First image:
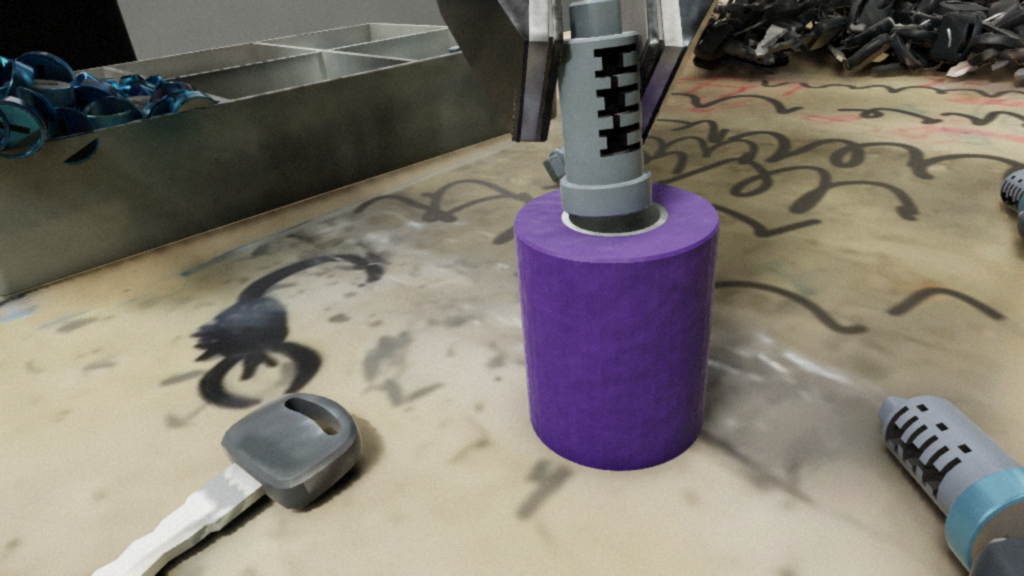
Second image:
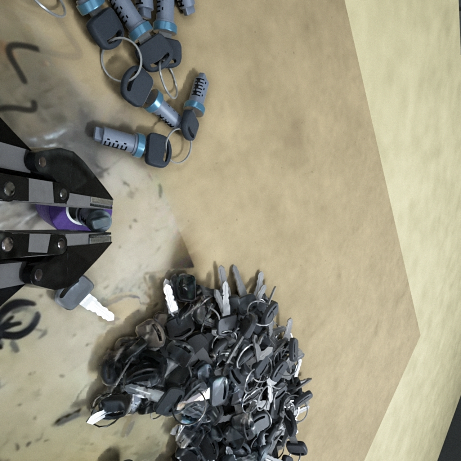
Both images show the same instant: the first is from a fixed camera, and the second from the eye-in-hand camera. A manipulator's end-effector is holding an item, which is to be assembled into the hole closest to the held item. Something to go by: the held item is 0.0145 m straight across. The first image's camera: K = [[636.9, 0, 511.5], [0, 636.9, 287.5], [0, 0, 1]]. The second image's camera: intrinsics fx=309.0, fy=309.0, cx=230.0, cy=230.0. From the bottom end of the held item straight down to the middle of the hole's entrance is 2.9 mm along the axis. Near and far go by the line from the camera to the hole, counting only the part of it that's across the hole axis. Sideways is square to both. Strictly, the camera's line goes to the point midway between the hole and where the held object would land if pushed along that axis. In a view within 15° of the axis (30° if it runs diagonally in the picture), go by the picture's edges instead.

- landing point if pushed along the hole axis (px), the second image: [87, 213]
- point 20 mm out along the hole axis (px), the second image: [94, 214]
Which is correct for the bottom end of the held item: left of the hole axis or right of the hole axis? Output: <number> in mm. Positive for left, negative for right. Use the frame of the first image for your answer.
1.2
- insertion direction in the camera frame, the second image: [-0.65, -0.17, 0.74]
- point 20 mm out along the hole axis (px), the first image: [613, 94]
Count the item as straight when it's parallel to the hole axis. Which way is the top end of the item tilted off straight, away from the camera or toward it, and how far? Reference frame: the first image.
Away from the camera, 5.6 degrees
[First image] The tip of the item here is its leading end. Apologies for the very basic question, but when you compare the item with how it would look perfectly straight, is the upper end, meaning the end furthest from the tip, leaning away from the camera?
Yes
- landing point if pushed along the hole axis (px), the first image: [606, 222]
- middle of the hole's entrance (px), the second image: [82, 209]
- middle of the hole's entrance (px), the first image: [614, 214]
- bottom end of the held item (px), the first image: [606, 205]
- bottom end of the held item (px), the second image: [89, 213]
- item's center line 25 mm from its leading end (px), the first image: [596, 43]
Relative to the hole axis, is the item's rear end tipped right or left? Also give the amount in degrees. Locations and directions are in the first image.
left, 3.0 degrees
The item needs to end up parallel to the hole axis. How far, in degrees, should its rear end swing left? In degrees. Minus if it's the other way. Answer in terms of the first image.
-3.0
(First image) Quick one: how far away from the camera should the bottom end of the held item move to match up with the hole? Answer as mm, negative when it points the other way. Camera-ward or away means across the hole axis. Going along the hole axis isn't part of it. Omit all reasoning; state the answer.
3.1
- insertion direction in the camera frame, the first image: [0.08, 0.88, 0.48]
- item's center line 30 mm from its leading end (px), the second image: [101, 222]
